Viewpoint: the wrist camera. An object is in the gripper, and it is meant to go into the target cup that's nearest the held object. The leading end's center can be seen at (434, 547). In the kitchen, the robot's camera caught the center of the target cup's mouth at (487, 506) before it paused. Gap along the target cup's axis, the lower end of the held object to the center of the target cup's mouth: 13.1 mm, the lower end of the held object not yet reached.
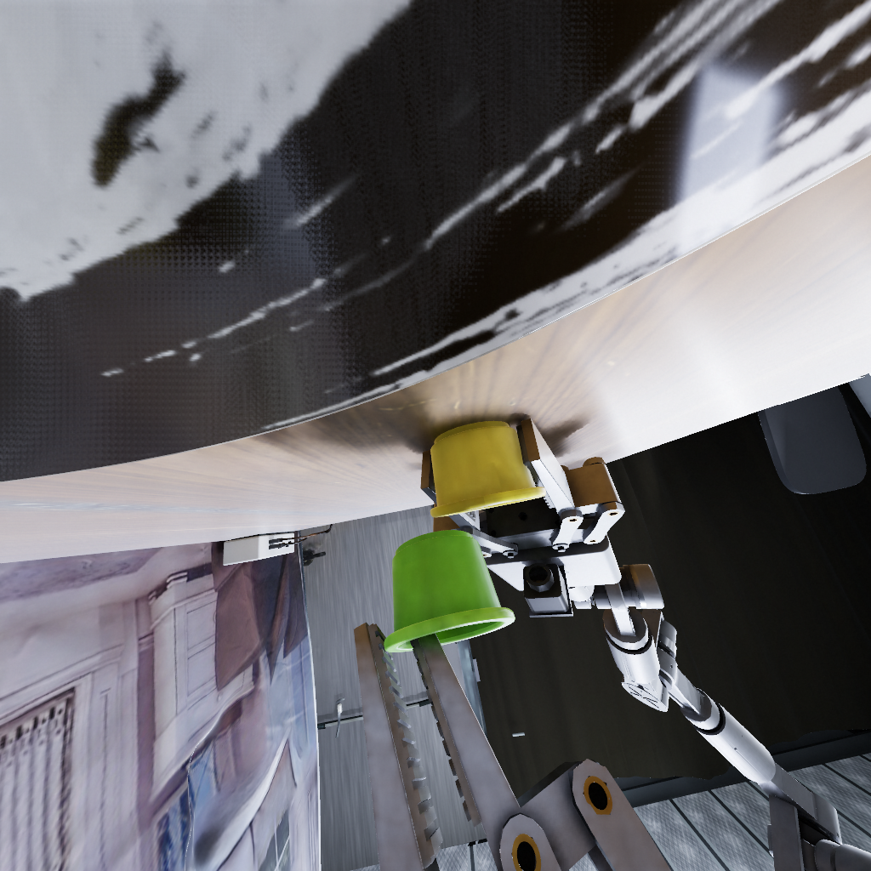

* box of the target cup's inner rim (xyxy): [441, 497, 535, 515]
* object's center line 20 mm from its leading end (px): (443, 595)
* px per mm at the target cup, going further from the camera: 0.2
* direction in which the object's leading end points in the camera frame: [-0.18, -0.74, 0.65]
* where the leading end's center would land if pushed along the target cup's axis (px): (429, 518)
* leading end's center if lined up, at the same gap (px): (494, 535)
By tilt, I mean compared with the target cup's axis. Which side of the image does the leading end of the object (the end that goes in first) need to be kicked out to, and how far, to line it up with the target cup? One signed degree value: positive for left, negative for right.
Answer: -3°
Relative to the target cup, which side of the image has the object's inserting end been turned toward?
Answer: Left
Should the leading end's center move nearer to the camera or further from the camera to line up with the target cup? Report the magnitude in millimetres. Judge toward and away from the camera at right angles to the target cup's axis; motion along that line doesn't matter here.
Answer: Hard to tell from this view: probably between 8.0 mm nearer and 13.0 mm further. A closer look or another angle would help.
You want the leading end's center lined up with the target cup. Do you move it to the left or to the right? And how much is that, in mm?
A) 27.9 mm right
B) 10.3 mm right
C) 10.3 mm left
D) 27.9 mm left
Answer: A
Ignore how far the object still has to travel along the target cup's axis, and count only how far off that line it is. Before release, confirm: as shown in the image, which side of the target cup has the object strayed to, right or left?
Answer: Left
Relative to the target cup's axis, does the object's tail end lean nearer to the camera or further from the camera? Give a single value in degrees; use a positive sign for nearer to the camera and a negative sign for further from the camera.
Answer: 24
